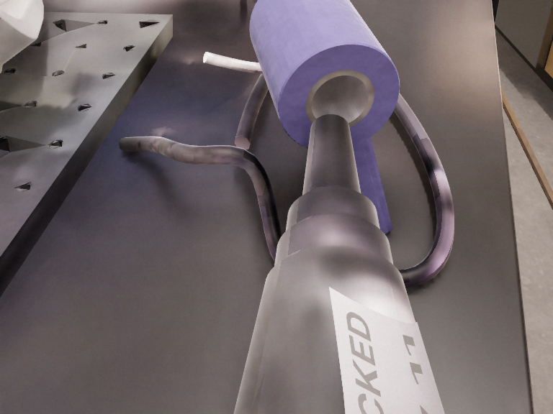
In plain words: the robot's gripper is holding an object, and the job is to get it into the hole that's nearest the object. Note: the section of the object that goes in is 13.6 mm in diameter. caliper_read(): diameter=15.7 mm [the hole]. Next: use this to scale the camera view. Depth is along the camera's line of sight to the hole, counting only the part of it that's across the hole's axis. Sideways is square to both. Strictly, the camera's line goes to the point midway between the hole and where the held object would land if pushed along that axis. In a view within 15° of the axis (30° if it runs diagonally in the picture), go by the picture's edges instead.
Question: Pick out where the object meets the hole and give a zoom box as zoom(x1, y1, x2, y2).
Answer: zoom(210, 30, 480, 300)
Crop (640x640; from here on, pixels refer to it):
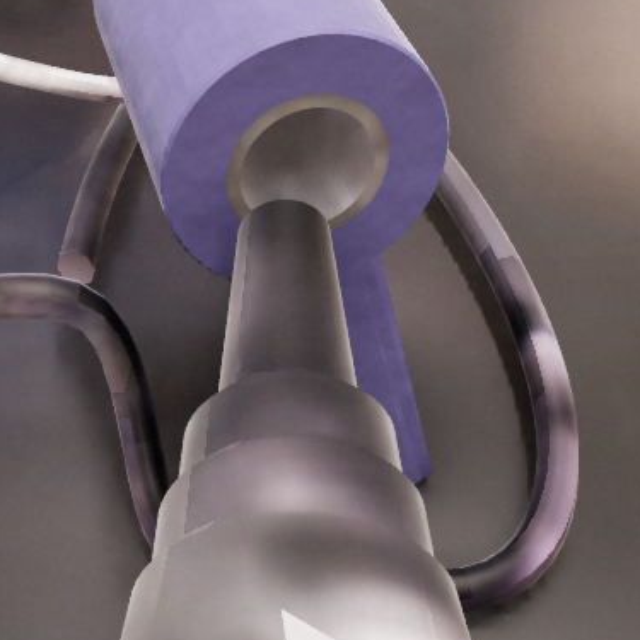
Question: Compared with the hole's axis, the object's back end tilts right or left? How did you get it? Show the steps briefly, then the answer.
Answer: Leading end at (283, 234)
30 mm back along its center line: (288, 449)
If it were straight, that would be at (369, 419)
The difference has a component of 85.9 px left
At about 10.72 px/mm, that's 85.9 / 10.72 = 8.0 mm
Its back end leans asin(8.0 / 30) = 15° that way, so its leading end points right
Answer: Left
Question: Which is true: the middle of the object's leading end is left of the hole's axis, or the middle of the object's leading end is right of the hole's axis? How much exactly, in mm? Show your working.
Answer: Leading end at (283, 234), hole at (307, 169)
Gap along the axis ≈ 8.7 mm
Pushed straight in, it lands at (263, 190)
Its miss has a component of 48.9 px left
Scale that way ≈ 8.96 px/mm
Offset = 48.9 / 8.96 = 5.5 mm
Answer: Left, 5.5 mm
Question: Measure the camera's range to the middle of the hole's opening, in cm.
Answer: 15.7 cm
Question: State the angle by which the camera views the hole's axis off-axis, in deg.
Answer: 37°
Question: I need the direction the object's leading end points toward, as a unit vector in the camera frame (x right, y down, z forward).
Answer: [0.04, -0.77, 0.64]
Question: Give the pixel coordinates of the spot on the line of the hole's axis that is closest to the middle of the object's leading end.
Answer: (330, 212)
